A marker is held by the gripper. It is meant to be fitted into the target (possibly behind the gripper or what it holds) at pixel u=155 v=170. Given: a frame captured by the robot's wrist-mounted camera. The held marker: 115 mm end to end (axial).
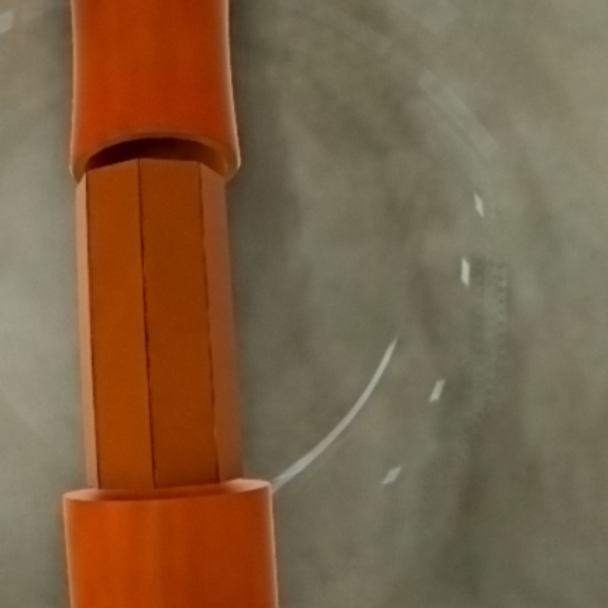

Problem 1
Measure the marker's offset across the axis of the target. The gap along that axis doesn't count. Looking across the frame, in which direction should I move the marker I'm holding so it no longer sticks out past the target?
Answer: To the right.

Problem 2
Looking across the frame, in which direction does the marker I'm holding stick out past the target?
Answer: To the left.

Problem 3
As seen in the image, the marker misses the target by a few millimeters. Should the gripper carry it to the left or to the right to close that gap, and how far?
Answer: To the right, 0.6 mm

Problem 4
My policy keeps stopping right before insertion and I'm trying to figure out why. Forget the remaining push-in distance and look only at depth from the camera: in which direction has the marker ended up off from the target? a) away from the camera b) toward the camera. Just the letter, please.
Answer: b

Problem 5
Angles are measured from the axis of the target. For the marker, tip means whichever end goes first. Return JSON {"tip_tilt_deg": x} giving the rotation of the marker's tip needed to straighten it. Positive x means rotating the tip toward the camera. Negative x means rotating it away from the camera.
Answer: {"tip_tilt_deg": -6}
